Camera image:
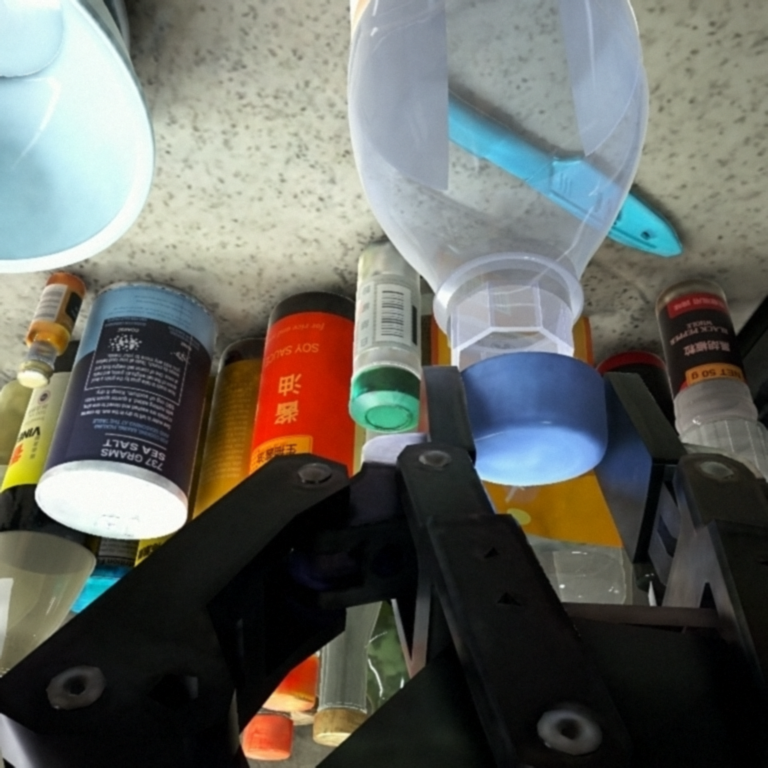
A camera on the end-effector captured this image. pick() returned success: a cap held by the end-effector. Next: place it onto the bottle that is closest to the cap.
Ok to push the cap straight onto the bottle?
No. Tilt the cap's tail end 5 deg closer to the camera, pivoting on its leading end. Move the cap 2 mm left and 2 mm closer to the camera. Then guide it straight on.
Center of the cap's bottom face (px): (525, 391)
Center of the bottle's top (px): (511, 364)
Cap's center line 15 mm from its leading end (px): (529, 456)
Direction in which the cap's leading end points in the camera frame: [0.03, -0.87, 0.50]
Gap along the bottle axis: 6 mm
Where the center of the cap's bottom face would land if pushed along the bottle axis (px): (523, 368)
